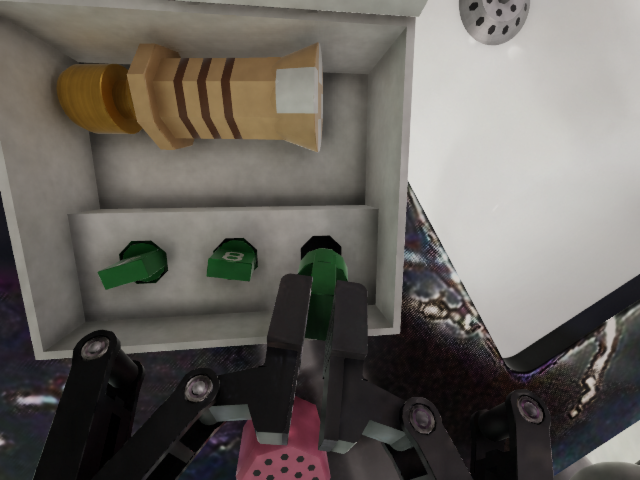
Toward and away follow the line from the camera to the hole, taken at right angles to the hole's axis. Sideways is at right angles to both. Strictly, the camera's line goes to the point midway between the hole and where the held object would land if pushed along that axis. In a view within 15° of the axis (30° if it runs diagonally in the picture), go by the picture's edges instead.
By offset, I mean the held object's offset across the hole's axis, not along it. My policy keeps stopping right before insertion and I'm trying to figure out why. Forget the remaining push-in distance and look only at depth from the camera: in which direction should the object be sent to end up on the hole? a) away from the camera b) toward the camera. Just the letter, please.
a
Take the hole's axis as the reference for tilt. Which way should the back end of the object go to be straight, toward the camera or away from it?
Toward the camera, by 8°.
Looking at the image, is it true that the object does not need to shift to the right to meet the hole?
No
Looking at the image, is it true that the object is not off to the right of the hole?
Yes
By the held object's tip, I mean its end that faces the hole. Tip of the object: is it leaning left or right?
Right.
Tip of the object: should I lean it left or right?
Left.
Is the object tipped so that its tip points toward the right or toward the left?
Its tip points toward the right.
